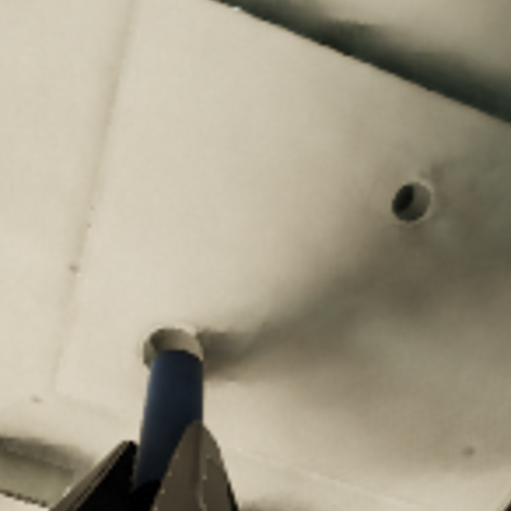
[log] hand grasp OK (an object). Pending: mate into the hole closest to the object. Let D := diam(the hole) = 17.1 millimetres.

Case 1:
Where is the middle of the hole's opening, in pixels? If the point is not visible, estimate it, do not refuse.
[172, 355]
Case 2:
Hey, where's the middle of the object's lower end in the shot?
[177, 370]
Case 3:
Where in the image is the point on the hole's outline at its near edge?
[179, 328]
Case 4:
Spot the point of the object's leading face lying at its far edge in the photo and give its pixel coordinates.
[170, 391]
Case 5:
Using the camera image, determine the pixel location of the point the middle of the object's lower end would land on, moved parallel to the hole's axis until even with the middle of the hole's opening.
[179, 363]
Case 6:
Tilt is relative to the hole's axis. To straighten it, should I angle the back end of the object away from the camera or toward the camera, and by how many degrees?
Toward the camera, 9 degrees
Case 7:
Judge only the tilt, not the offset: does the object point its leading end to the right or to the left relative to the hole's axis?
Left
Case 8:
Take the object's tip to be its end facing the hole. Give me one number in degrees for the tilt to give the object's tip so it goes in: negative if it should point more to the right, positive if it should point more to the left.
-6°
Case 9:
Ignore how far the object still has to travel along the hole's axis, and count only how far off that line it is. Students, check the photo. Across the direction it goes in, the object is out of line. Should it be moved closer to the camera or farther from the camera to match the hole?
Closer
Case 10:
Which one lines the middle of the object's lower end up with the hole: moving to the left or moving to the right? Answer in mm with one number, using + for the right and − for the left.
-3
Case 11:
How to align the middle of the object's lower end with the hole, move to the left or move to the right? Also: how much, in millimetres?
3 mm left
